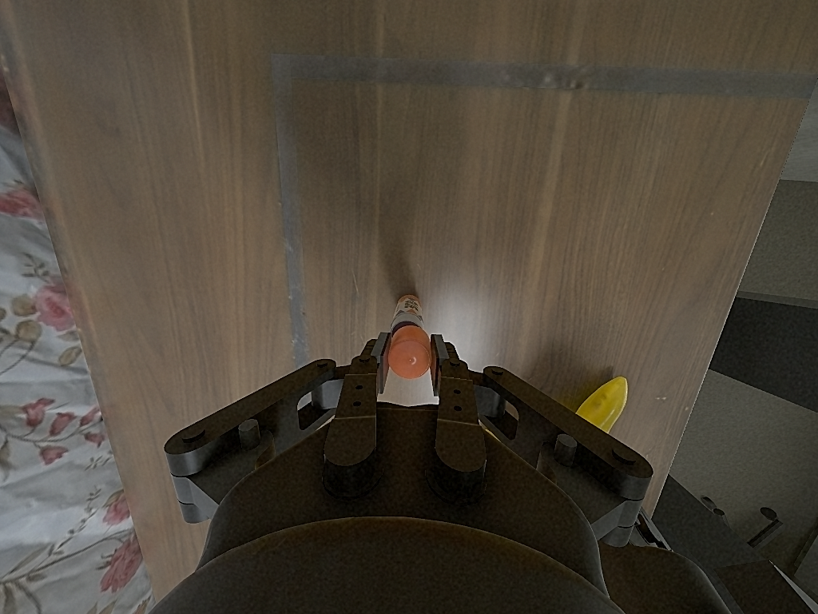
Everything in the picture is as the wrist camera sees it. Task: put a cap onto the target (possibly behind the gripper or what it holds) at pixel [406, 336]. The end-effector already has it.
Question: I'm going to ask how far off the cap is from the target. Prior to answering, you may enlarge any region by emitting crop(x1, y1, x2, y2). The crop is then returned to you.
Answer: crop(350, 290, 450, 390)
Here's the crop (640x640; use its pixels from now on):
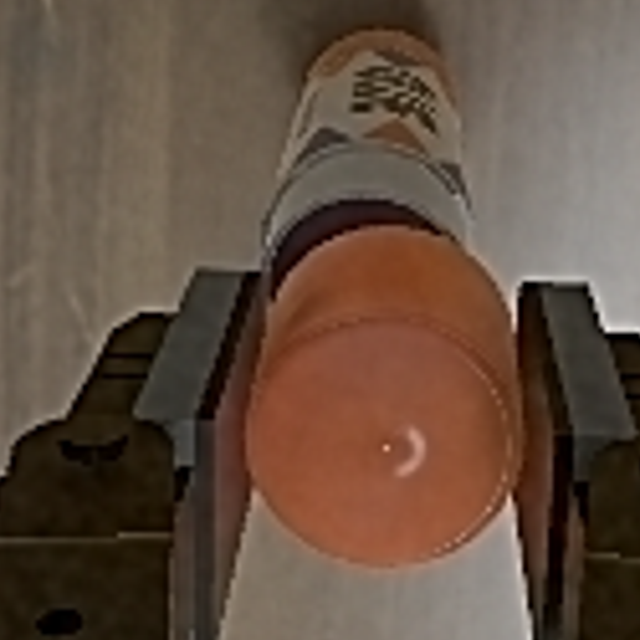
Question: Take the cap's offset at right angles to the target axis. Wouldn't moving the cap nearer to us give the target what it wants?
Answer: Yes
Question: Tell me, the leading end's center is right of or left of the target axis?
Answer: right
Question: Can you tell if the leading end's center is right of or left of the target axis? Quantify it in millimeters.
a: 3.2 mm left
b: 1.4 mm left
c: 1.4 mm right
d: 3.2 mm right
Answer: d
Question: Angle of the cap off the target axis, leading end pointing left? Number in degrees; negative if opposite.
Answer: -1
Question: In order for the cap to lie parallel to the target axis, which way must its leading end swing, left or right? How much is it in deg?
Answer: left, 1 degree
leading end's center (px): [390, 345]
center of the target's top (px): [364, 293]
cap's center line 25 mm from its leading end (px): [383, 447]
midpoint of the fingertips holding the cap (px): [387, 391]
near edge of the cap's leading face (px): [397, 226]
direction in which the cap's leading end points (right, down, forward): [0.03, -0.23, 0.97]
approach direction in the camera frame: [0.02, -0.23, 0.97]
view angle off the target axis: 20 degrees
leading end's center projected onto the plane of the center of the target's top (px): [391, 311]
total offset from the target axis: 3.7 mm
